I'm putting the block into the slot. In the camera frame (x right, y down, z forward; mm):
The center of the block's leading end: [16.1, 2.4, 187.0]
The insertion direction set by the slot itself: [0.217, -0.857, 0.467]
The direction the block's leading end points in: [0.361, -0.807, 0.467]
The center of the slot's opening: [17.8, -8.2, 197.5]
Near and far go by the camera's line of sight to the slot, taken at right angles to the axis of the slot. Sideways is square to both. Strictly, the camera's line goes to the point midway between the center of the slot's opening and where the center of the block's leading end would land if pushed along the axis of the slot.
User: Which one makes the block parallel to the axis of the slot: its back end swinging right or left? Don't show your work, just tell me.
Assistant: right

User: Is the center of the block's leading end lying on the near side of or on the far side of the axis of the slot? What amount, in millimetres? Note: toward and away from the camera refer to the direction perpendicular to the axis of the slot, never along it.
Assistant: near side, 4 mm

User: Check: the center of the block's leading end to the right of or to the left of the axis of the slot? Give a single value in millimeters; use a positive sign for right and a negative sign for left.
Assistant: +1

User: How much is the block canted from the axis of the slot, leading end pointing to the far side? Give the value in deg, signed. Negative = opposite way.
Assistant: +1
